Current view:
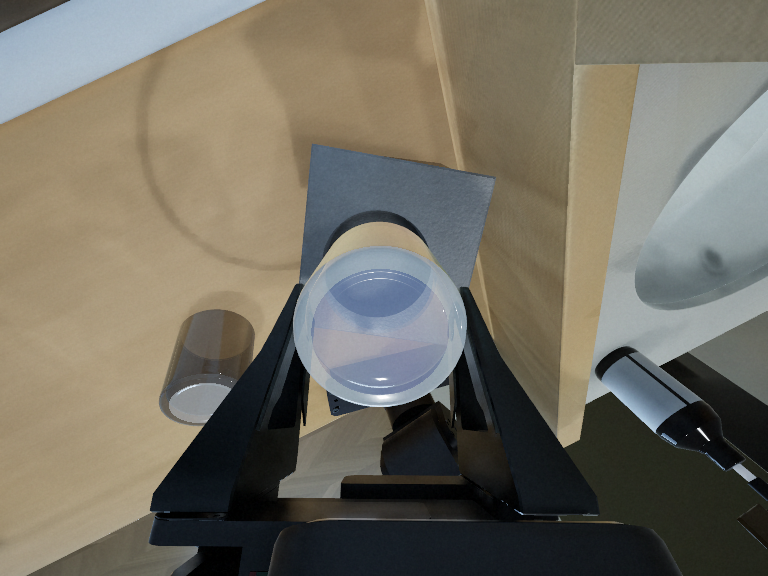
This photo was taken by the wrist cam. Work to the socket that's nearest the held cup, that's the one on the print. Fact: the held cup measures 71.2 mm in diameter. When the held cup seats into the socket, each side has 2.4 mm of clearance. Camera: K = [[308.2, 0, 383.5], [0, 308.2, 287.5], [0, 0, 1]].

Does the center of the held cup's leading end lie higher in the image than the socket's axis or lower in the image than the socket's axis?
lower

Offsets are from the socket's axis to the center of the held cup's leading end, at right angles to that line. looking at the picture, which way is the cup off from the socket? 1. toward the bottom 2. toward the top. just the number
1

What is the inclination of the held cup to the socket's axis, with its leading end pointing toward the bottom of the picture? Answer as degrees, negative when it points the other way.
0

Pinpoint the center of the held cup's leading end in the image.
x=379, y=280

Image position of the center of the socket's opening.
x=376, y=266

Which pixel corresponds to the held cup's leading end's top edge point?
x=379, y=221

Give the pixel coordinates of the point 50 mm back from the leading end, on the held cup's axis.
x=379, y=308

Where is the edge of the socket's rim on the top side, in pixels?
x=376, y=210

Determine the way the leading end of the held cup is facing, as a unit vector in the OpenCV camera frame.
[-0.02, -0.28, 0.96]

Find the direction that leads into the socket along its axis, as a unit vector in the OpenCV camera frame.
[-0.03, -0.27, 0.96]

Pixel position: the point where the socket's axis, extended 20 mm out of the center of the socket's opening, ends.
x=377, y=273

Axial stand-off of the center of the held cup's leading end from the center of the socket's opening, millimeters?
Can't tell exactly when looking along the axis: probably 22 to 45 mm. A look from the side would settle it.

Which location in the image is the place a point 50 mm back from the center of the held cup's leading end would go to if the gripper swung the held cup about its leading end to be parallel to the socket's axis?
x=381, y=307

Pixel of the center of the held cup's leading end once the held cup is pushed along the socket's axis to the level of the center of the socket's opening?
x=378, y=270
